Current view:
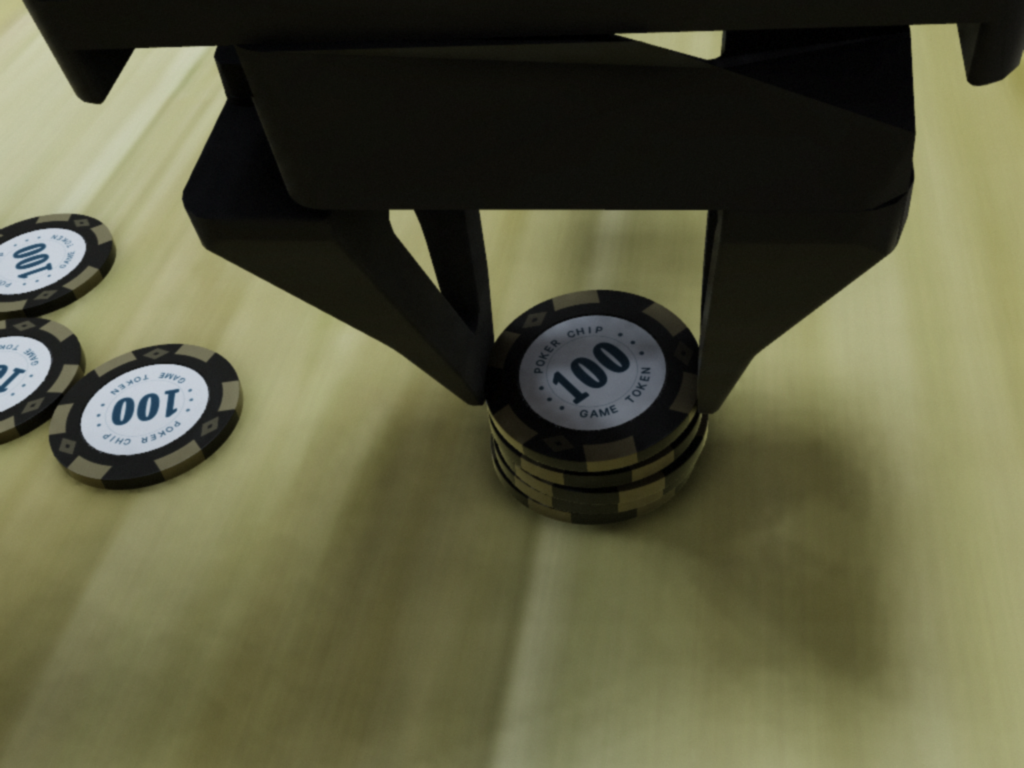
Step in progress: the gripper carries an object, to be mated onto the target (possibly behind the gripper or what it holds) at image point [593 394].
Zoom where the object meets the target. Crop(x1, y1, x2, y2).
crop(340, 230, 760, 650)
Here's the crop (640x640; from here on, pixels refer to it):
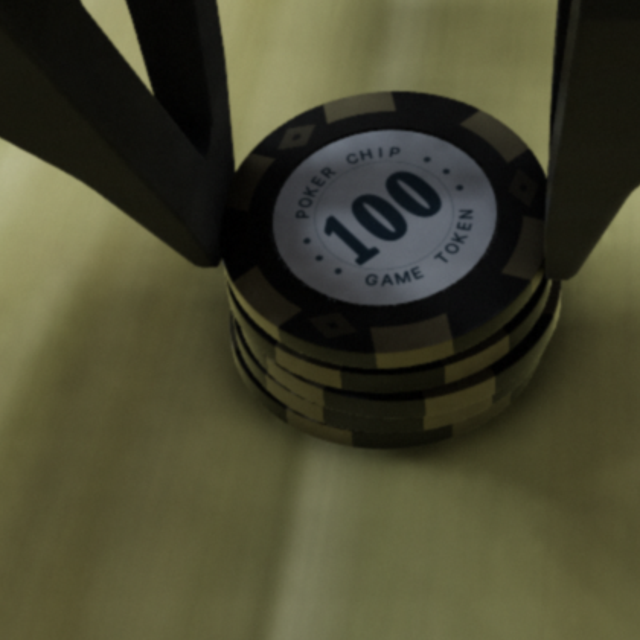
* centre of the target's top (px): (386, 250)
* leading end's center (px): (385, 230)
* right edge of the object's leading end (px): (553, 216)
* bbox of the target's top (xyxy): [223, 142, 552, 375]
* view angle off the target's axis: 45°
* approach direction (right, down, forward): [0.10, 0.72, 0.69]
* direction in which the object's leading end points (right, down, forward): [0.13, 0.61, 0.78]
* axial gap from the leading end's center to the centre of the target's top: 4 mm
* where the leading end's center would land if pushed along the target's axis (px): (387, 252)

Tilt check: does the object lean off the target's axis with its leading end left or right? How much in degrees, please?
right, 2°

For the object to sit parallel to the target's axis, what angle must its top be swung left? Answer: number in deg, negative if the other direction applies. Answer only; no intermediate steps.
-2

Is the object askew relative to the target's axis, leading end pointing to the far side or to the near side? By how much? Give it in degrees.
far side, 8°

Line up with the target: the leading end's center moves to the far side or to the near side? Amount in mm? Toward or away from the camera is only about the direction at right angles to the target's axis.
0 mm
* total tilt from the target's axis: 8°
